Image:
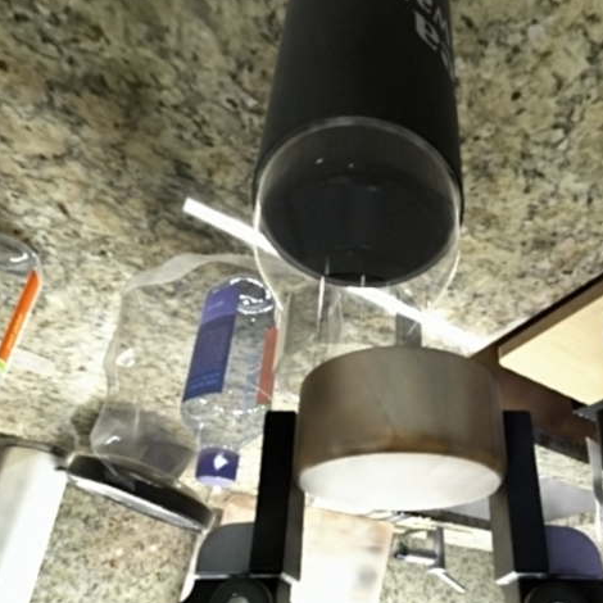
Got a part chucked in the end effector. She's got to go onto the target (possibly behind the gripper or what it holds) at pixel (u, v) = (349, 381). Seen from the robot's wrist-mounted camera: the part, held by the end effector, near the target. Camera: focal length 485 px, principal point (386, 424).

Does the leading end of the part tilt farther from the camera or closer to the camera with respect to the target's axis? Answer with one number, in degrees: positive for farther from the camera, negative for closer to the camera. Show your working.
Leading end at (399, 397)
20 mm back along its center line: (399, 473)
If it were straight, that would be at (398, 473)
The difference has a component of 0.8 px farther from the camera
At about 1.45 px/mm, that's 0.8 / 1.45 = 0.6 mm
Its tail end leans asin(0.6 / 20) = 2° that way, so its leading end points closer to the camera
Final answer: -2
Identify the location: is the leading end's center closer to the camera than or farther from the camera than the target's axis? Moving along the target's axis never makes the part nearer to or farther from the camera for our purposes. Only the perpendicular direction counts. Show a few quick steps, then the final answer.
Leading end at (399, 397), target at (349, 381)
Gap along the axis ≈ 12.2 mm
Pushed straight on, it lands at (399, 356)
Its miss has a component of 27.0 px closer to the camera
Scale that way ≈ 1.92 px/mm
Offset = 27.0 / 1.92 = 14.1 mm
Final answer: closer
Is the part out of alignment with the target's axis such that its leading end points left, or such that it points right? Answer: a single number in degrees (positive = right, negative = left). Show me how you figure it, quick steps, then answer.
Leading end at (399, 397)
20 mm back along its center line: (399, 473)
If it were straight, that would be at (398, 473)
The difference has a component of 1.0 px right
At about 4.26 px/mm, that's 1.0 / 4.26 = 0.2 mm
Its tail end leans asin(0.2 / 20) = 1° that way, so its leading end points left
Final answer: -1
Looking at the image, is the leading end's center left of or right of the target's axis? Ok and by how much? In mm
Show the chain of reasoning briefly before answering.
Leading end at (399, 397), target at (349, 381)
Gap along the axis ≈ 12.2 mm
Pushed straight on, it lands at (399, 356)
Its miss has a component of 49.1 px right
Scale that way ≈ 3.64 px/mm
Offset = 49.1 / 3.64 = 13.5 mm
Final answer: 13.5 mm right
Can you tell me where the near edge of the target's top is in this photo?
(347, 337)
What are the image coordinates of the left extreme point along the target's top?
(273, 379)
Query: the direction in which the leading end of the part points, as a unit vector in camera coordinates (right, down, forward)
[0.01, -0.92, 0.40]
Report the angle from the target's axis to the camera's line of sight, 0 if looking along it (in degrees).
60
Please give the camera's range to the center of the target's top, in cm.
14.0 cm
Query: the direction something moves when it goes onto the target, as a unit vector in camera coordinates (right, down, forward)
[0.02, -0.90, 0.43]
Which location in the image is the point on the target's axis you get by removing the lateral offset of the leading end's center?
(347, 420)
